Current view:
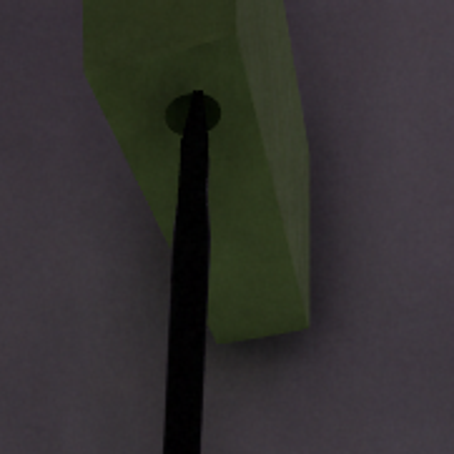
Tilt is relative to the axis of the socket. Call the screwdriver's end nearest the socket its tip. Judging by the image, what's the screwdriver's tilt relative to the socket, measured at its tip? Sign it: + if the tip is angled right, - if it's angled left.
3.2°
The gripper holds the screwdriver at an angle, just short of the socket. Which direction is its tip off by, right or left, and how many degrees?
Right, 3.2 degrees
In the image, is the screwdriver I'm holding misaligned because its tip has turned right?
Yes
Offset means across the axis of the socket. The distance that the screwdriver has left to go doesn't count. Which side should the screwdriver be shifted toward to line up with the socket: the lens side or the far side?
the far side
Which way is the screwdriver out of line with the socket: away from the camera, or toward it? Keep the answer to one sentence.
It is out of line toward the camera.
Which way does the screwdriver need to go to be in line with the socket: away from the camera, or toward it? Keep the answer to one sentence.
It needs to go away from the camera.
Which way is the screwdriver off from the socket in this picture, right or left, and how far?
Right, 0.7 mm
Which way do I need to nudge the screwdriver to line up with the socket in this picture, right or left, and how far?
Left, 0.7 mm
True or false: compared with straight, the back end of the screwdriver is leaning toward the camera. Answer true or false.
true
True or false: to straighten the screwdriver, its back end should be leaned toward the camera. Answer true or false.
false
